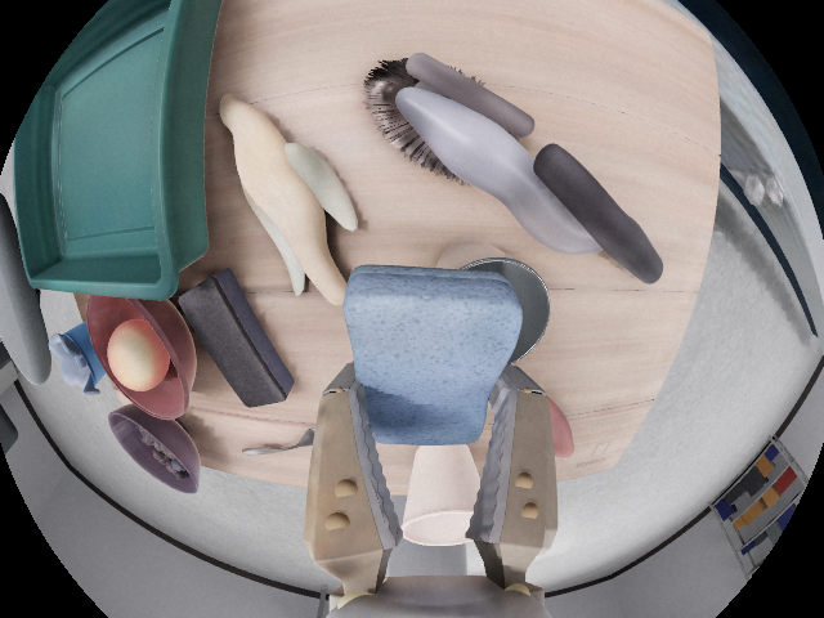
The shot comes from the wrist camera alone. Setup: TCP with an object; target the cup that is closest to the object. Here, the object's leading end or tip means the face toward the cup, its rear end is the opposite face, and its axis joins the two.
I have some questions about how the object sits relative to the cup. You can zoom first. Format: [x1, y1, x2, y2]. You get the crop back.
[230, 140, 690, 600]
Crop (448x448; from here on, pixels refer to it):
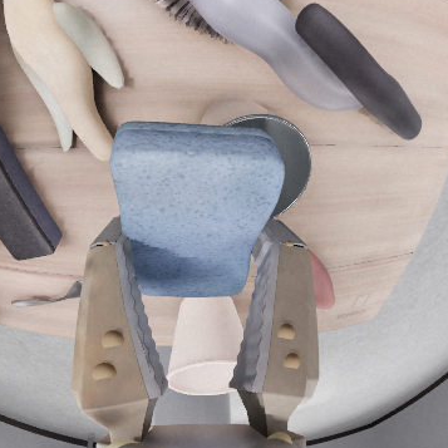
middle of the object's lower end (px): (192, 217)
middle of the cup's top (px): (255, 174)
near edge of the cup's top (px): (243, 116)
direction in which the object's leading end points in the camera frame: [0.01, -0.65, 0.76]
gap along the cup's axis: 16 mm
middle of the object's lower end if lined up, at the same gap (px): (263, 190)
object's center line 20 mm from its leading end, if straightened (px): (194, 243)
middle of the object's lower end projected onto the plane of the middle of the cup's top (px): (191, 199)

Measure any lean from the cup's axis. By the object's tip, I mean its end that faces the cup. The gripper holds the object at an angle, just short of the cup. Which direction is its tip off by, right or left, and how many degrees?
Right, 4 degrees

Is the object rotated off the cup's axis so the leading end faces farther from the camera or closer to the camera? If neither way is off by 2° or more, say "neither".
closer

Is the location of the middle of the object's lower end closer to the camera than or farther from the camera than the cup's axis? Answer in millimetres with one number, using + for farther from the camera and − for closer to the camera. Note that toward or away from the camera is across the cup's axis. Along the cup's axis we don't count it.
+5

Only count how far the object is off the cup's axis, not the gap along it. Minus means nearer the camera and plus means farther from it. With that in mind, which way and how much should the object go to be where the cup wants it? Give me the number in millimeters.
-5 mm

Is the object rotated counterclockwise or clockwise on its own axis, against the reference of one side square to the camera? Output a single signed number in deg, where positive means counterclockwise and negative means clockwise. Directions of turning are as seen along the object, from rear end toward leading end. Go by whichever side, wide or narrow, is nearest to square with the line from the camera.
-3
